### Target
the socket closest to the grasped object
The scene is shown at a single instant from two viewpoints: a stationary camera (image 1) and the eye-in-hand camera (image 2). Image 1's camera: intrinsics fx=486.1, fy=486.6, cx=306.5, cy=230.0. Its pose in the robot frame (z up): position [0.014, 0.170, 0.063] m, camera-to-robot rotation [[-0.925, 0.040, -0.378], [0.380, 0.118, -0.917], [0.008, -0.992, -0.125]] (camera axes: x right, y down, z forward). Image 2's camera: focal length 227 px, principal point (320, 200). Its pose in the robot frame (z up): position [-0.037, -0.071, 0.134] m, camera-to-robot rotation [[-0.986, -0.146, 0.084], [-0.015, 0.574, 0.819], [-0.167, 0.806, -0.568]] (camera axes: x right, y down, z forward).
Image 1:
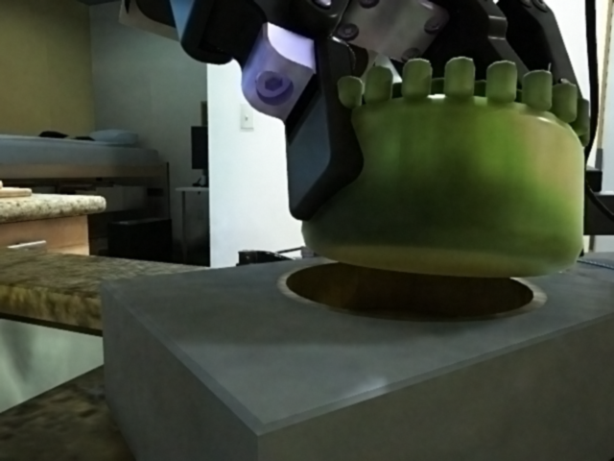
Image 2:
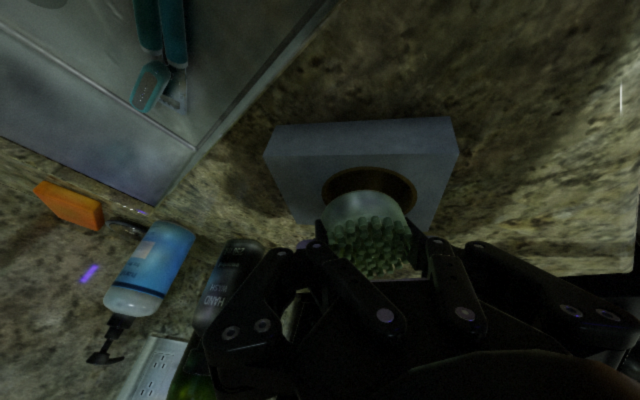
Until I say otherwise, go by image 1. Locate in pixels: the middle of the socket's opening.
(403, 282)
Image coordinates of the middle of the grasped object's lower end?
(430, 264)
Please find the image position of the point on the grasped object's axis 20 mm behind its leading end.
(435, 180)
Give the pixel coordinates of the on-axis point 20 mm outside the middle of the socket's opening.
(406, 206)
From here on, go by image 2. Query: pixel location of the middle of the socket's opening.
(367, 199)
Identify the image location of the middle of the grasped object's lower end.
(359, 217)
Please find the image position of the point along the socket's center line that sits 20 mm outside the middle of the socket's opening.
(365, 222)
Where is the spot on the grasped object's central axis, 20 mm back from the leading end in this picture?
(363, 238)
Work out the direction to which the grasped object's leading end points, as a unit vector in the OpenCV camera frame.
[-0.03, -0.67, 0.74]
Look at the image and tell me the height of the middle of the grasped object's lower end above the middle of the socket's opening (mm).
8
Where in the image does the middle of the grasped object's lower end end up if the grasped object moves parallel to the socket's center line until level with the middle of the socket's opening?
(359, 209)
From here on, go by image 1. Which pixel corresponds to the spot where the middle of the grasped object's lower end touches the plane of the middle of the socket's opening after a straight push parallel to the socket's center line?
(429, 296)
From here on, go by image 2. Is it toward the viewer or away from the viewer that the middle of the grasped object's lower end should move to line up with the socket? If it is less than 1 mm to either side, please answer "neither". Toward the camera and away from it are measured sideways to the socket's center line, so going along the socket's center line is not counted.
toward
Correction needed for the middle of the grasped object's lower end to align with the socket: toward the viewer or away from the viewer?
toward
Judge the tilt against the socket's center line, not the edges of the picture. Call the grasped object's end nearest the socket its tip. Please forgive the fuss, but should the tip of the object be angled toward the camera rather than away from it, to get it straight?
Yes
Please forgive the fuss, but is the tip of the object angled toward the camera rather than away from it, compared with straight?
No
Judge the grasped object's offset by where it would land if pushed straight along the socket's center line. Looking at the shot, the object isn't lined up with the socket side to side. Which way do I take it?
Right
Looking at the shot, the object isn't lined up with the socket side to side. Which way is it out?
Left
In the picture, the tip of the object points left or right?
left
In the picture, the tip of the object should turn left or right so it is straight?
right
